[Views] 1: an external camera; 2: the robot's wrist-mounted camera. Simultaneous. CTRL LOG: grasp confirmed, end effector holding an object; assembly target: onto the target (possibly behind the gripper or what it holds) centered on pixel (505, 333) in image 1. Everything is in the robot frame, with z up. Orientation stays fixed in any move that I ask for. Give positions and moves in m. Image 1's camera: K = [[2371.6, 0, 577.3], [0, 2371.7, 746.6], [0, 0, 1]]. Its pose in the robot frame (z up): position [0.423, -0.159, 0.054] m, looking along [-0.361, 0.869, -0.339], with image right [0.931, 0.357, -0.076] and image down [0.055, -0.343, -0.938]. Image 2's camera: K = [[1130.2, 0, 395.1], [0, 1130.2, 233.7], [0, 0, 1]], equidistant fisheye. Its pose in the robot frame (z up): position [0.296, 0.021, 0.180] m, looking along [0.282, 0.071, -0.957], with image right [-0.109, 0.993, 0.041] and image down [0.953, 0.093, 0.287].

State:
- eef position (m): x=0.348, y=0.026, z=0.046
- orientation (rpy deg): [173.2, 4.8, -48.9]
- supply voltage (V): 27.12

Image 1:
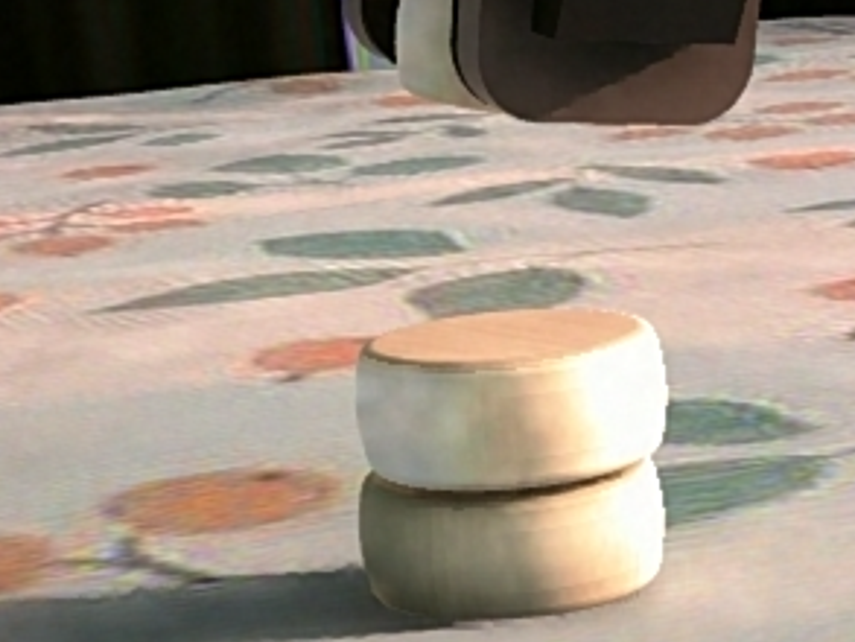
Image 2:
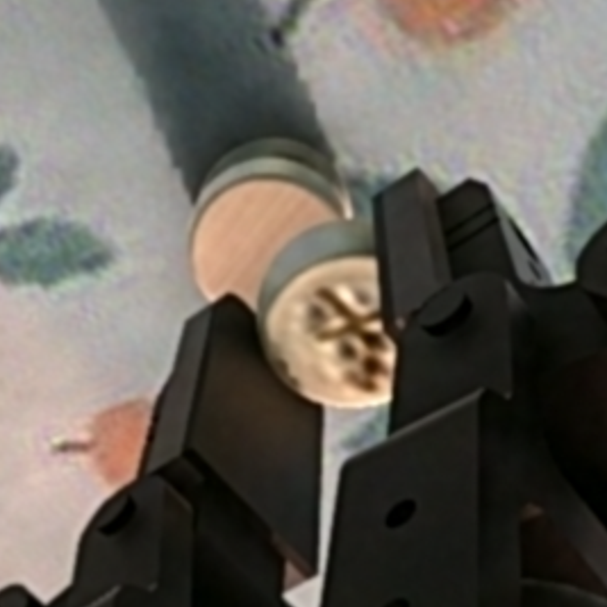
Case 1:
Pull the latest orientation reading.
[173.2, 4.8, -48.9]
